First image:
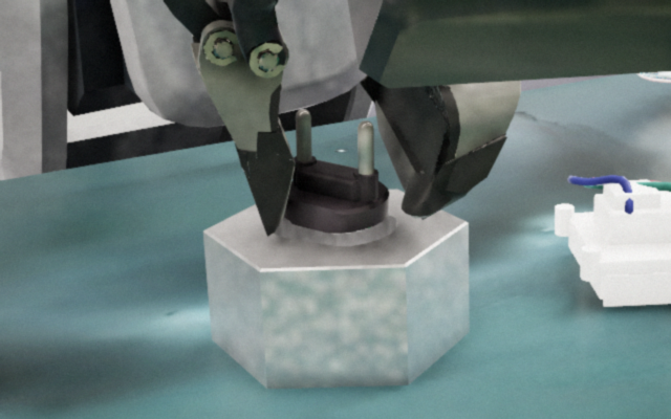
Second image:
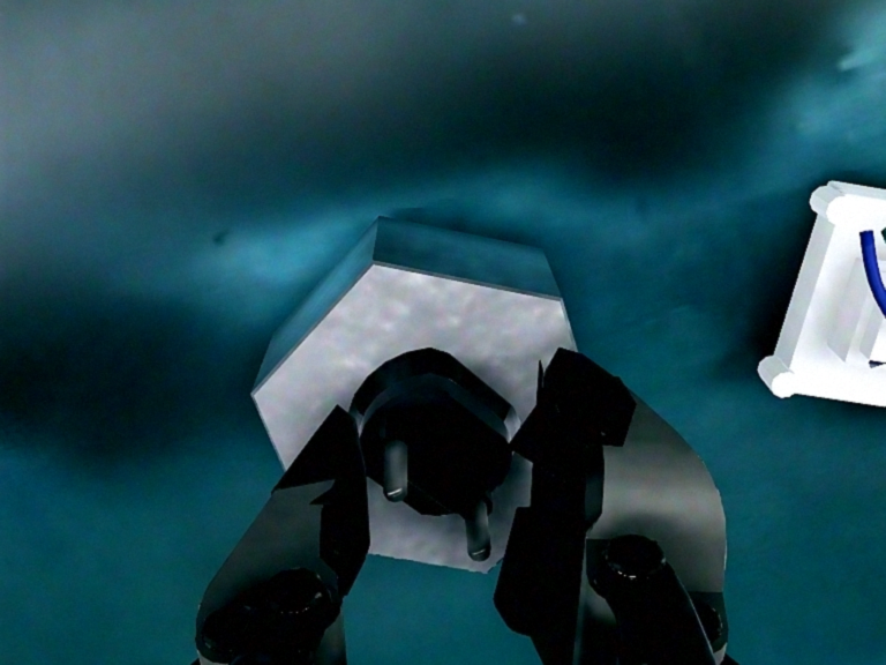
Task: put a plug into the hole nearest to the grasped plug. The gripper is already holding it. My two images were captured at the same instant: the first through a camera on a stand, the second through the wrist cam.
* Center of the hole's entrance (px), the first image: [335, 225]
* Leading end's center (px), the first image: [335, 213]
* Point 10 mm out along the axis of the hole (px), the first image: [333, 190]
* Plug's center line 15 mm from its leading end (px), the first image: [334, 161]
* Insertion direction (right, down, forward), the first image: [0.04, 0.95, 0.32]
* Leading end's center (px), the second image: [434, 436]
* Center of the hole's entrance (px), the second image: [433, 428]
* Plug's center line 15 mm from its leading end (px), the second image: [436, 482]
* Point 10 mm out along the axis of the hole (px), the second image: [433, 453]
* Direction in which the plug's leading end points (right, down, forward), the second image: [-0.03, -0.45, 0.89]
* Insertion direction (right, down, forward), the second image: [-0.02, -0.36, 0.93]
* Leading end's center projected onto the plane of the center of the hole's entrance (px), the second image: [434, 428]
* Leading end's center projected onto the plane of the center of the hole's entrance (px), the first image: [335, 225]
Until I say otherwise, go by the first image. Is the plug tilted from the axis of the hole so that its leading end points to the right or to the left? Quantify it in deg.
1 deg left
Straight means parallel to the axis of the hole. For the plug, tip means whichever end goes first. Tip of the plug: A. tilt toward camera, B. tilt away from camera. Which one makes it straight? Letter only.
A
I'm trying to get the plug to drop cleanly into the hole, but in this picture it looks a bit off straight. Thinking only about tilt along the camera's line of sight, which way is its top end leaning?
Toward the camera
